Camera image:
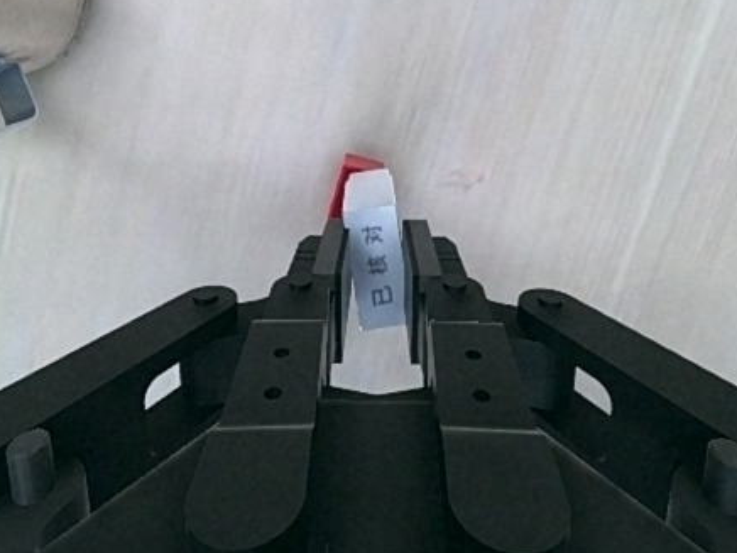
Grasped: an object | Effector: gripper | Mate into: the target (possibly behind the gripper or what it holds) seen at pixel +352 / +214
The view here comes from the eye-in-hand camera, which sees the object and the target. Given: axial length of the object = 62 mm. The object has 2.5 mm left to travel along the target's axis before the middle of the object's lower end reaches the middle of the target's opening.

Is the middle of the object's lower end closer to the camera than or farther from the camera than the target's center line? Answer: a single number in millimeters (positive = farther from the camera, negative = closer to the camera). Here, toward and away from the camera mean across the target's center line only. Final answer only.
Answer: -0.8

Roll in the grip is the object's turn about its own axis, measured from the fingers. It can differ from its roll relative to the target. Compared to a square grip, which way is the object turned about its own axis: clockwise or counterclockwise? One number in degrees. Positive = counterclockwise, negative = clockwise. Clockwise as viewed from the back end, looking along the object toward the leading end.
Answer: 9.0

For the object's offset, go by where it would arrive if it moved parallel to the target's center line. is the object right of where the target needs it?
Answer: yes

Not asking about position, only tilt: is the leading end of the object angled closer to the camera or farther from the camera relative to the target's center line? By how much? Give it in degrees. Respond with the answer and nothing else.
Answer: Farther, 5.3°

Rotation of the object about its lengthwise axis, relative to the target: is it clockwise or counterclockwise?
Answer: Counterclockwise
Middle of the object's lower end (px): [375, 214]
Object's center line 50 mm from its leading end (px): [377, 255]
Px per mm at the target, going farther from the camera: 2.5
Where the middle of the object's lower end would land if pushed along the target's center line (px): [375, 212]
